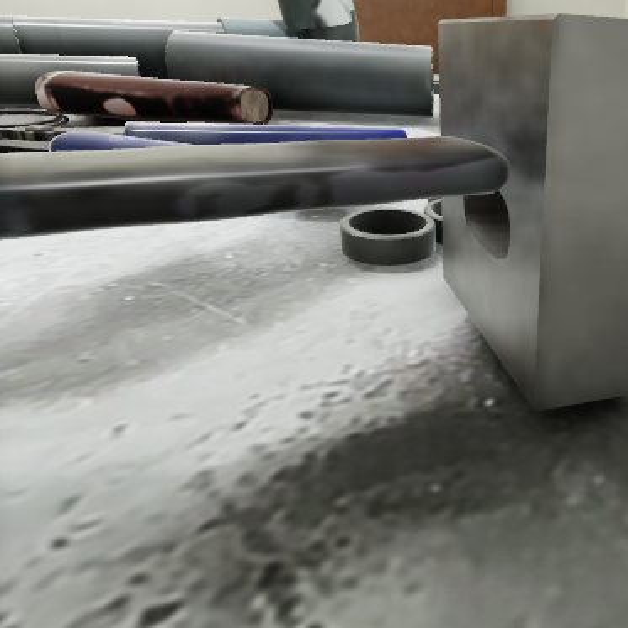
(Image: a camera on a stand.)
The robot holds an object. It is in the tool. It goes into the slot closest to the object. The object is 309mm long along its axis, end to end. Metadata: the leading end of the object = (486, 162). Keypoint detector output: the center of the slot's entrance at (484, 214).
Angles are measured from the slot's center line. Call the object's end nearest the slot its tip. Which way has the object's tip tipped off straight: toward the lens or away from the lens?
Away from the lens, by 9°.
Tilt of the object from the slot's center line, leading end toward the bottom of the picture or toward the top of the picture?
up
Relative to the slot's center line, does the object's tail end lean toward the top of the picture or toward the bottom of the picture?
down
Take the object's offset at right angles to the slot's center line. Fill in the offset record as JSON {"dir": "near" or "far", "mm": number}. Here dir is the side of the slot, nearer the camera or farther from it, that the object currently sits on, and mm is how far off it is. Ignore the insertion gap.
{"dir": "near", "mm": 14.1}
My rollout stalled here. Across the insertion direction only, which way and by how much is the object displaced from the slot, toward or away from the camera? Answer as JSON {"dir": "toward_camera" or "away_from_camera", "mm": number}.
{"dir": "toward_camera", "mm": 14.1}
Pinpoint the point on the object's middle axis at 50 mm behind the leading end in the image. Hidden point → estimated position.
(31, 191)
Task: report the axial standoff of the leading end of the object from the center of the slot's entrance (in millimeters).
3.5 mm
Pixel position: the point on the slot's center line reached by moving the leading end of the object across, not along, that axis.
(463, 215)
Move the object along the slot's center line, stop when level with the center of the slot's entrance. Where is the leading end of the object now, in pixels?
(509, 161)
